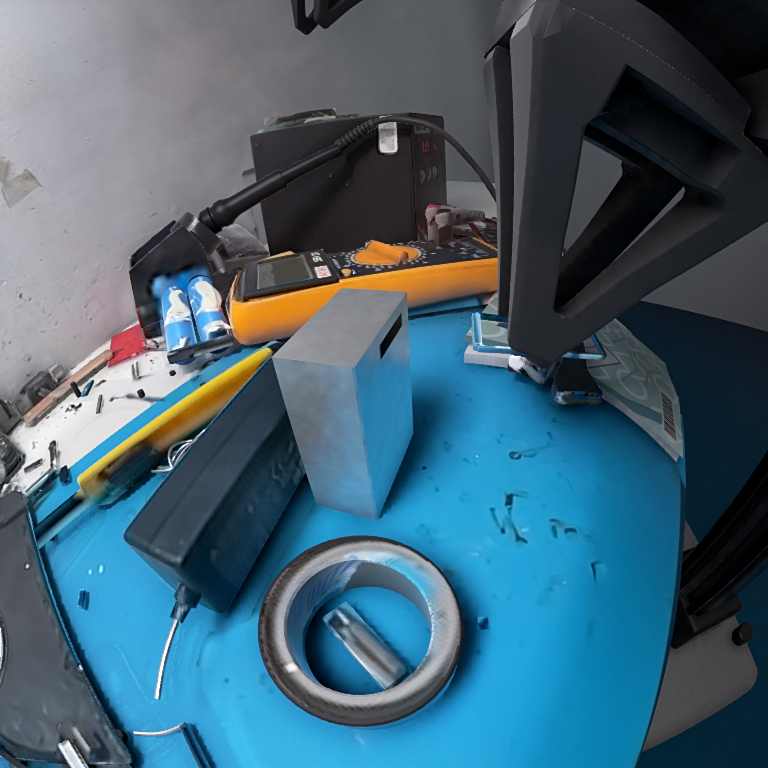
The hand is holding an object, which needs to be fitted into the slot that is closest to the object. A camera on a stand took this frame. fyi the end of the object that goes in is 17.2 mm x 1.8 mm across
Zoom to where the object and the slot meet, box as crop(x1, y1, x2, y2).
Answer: crop(270, 170, 620, 520)
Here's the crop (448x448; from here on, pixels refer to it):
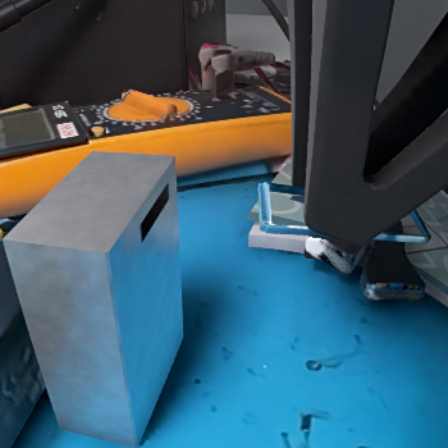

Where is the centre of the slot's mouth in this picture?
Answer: (155, 210)

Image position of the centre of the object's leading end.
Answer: (259, 205)

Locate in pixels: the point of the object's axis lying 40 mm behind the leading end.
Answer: (424, 232)

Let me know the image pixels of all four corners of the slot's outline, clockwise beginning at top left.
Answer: (167, 183), (168, 199), (142, 242), (140, 224)

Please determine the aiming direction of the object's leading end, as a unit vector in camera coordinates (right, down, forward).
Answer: [-0.99, -0.13, 0.08]

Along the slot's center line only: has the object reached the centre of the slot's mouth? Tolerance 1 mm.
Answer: no

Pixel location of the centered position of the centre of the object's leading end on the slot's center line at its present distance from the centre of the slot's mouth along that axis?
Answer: (258, 222)

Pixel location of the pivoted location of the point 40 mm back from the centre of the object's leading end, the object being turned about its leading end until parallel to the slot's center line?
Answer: (438, 229)

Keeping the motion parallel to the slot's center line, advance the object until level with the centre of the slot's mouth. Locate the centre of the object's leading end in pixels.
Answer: (154, 194)

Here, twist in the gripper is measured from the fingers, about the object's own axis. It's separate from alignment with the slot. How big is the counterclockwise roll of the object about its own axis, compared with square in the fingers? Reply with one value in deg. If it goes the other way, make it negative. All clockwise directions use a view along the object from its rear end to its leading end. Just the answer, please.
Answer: +8

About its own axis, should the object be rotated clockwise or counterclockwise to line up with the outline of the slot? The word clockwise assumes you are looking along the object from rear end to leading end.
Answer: clockwise

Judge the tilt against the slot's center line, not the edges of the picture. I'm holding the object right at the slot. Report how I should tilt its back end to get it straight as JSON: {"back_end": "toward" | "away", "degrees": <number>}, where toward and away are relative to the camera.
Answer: {"back_end": "toward", "degrees": 13}

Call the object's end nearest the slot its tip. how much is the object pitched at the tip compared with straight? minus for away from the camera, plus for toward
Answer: +13°

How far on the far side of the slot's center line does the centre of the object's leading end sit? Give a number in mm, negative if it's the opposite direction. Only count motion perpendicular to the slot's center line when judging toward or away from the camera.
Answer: -1.9

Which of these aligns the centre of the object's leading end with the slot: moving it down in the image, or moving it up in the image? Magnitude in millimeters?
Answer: down, 3.8 mm

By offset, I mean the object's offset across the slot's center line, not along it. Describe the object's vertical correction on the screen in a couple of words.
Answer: Move it down

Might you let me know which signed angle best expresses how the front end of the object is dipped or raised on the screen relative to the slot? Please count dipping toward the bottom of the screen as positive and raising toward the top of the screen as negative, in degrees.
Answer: -2°

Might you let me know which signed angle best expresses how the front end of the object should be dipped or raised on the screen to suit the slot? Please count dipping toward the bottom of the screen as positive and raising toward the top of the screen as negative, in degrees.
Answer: +2°
